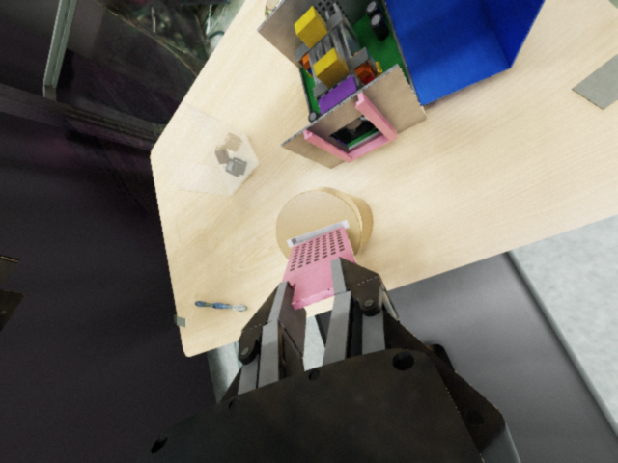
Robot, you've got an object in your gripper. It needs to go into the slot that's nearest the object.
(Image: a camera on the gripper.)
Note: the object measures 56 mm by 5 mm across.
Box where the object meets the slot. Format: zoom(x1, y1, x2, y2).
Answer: zoom(210, 190, 360, 340)
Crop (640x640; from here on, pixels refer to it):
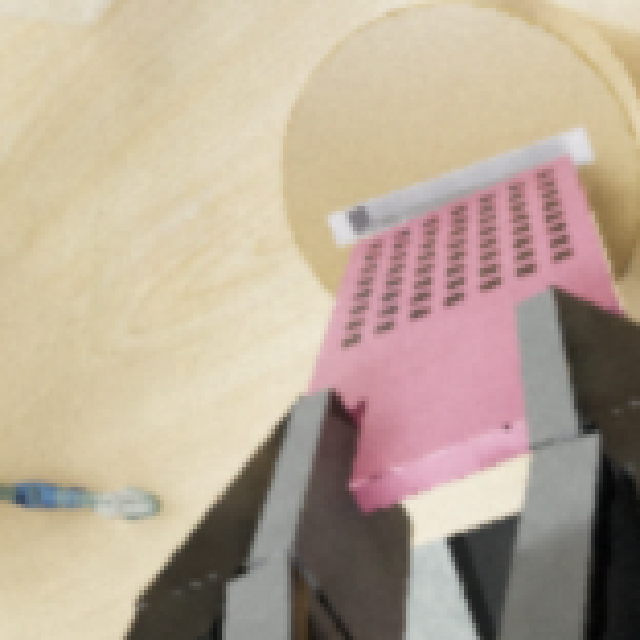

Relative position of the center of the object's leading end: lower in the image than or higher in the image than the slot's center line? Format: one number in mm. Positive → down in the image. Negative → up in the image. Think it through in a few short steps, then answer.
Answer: Leading end at (463, 204), slot at (455, 189)
Gap along the axis ≈ 7.2 mm
Pushed straight in, it lands at (469, 196)
Its miss has a component of 6.5 px down in the image
Scale that way ≈ 3.96 px/mm
Offset = 6.5 / 3.96 = 1.6 mm
=> 1.6

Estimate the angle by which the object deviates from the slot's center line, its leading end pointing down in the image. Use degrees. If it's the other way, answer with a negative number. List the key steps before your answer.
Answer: Leading end at (463, 204)
50 mm back along its center line: (461, 288)
If it were straight, that would be at (415, 280)
The difference has a component of 6.2 px down in the image
At about 4.92 px/mm, that's 6.2 / 4.92 = 1.3 mm
Its back end leans asin(1.3 / 50) = 1° that way, so its leading end points up in the image
=> -1

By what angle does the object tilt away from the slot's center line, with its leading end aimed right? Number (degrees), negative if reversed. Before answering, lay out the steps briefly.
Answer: Leading end at (463, 204)
50 mm back along its center line: (461, 288)
If it were straight, that would be at (415, 280)
The difference has a component of 44.8 px right
At about 5.13 px/mm, that's 44.8 / 5.13 = 8.7 mm
Its back end leans asin(8.7 / 50) = 10° that way, so its leading end points left
=> -10

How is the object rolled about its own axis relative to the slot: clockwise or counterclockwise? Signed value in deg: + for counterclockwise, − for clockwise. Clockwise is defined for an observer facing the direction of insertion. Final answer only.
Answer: 2
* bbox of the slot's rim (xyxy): [345, 136, 573, 237]
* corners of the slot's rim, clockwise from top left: (345, 211), (562, 136), (573, 164), (356, 237)
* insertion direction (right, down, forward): [0.22, -0.26, 0.94]
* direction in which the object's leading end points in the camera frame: [0.05, -0.29, 0.95]
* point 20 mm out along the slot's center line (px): (438, 213)
